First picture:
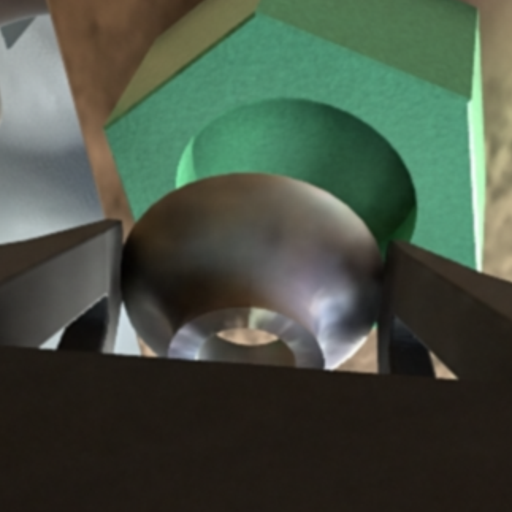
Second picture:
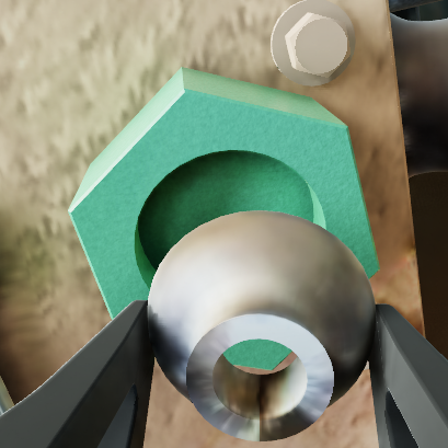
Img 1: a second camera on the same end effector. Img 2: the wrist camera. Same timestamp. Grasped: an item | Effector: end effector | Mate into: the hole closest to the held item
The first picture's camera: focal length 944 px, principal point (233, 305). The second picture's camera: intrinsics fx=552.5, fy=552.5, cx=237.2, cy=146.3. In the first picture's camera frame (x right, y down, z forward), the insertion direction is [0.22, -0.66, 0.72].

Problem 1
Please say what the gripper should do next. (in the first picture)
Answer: Tilt the item's back end 9° to the left, pivoting on its leading end. Move the item 4 mm to the right and 3 mm away from the viewer. Then slide it straight in.
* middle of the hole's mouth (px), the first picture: (293, 206)
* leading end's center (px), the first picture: (251, 272)
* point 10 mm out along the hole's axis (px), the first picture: (284, 239)
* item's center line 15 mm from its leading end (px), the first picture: (247, 338)
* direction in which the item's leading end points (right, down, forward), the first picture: [0.06, -0.69, 0.72]
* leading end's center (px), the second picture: (260, 309)
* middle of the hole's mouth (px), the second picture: (232, 242)
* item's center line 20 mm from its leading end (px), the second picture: (259, 378)
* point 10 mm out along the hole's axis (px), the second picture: (236, 262)
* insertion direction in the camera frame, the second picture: [-0.11, -0.27, 0.96]
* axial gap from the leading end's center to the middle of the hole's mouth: 24 mm
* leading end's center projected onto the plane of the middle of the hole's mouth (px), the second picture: (245, 253)
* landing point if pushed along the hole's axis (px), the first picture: (278, 189)
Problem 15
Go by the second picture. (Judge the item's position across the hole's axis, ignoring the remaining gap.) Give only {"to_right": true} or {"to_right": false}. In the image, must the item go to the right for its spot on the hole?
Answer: {"to_right": false}
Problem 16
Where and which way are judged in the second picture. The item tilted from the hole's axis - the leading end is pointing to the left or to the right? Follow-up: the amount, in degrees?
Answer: right, 9°
